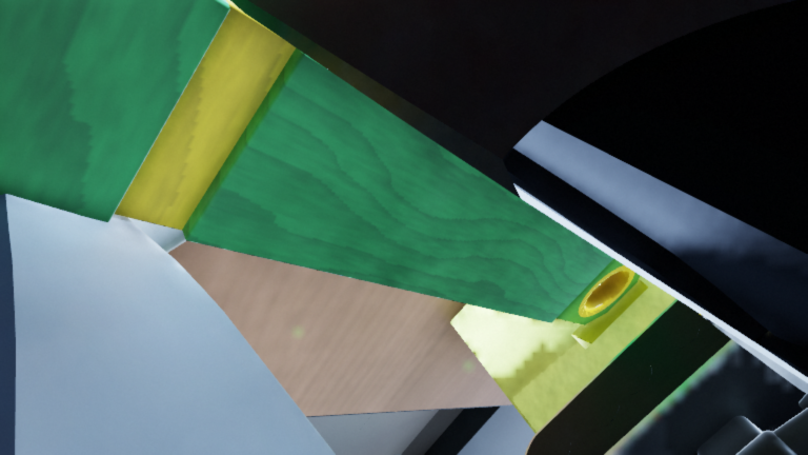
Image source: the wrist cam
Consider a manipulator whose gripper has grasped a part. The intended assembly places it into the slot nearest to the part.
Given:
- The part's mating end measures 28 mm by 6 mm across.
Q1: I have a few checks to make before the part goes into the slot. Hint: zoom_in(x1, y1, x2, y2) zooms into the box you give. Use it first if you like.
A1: zoom_in(420, 80, 740, 400)
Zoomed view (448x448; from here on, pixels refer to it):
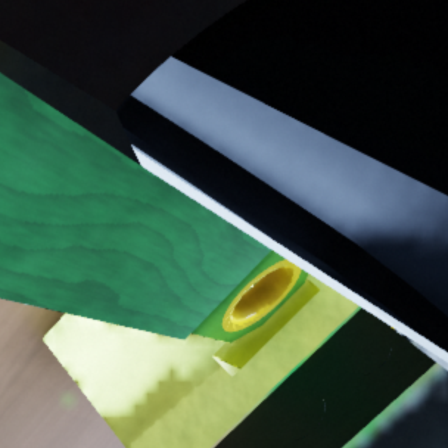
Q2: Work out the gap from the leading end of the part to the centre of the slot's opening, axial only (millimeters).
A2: 3
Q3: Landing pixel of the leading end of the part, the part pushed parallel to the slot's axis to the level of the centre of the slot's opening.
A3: [278, 298]
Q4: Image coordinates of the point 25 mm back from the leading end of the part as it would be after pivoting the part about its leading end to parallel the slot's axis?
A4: [237, 269]
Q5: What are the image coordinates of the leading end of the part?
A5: [273, 295]
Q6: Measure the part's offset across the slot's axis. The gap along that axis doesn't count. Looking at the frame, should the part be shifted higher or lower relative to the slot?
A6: Lower
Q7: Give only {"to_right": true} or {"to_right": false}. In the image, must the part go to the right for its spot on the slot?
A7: {"to_right": false}
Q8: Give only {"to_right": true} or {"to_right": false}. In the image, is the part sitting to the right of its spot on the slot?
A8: {"to_right": true}
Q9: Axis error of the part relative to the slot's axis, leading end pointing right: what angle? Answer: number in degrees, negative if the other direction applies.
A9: 3
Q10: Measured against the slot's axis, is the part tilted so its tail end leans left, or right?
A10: left
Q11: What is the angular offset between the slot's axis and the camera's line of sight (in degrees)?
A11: 20
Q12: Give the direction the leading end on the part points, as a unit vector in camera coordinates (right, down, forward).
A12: [0.64, 0.23, 0.73]
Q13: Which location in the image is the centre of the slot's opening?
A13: [264, 324]
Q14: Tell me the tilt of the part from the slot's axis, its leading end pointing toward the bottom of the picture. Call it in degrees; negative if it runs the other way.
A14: -4
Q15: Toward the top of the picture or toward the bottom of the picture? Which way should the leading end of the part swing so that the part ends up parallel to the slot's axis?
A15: down
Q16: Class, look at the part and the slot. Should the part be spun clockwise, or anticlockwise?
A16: anticlockwise
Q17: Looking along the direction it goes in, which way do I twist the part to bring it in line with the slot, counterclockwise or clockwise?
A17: Twist it 2° counterclockwise.
